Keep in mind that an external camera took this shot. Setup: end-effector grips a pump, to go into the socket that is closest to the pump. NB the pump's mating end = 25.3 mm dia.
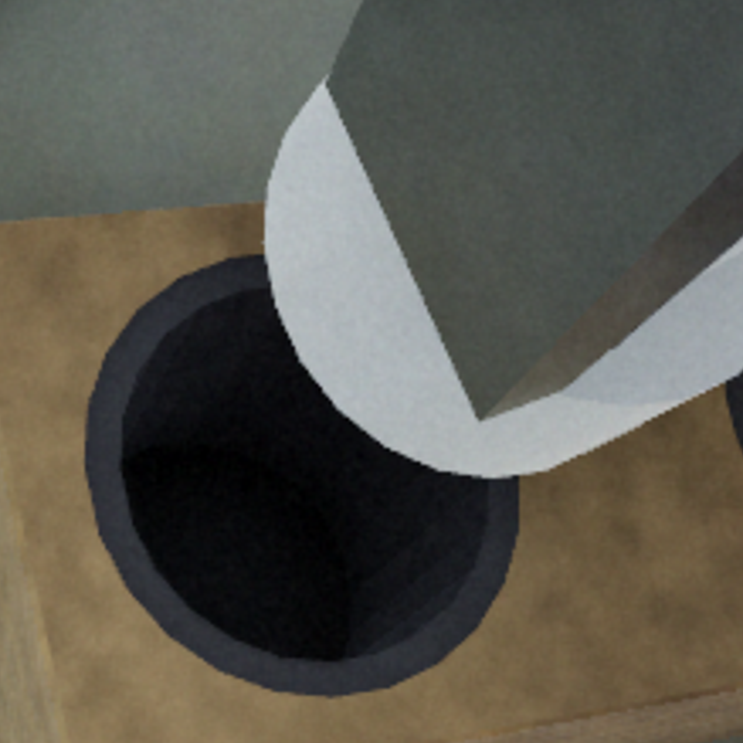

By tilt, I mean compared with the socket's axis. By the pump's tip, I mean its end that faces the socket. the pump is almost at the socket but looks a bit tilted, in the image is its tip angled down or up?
its tip is angled up.
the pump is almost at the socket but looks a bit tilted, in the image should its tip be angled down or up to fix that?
its tip should be angled down.
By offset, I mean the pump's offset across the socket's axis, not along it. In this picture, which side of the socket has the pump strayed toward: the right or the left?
It has strayed toward the right.
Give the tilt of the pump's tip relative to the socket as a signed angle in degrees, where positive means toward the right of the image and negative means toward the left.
-2°
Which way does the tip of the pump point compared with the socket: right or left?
Left
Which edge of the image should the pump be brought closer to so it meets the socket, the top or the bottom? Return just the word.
bottom
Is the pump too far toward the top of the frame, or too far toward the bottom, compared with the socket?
Too far toward the top
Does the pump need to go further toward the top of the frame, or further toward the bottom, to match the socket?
Further toward the bottom
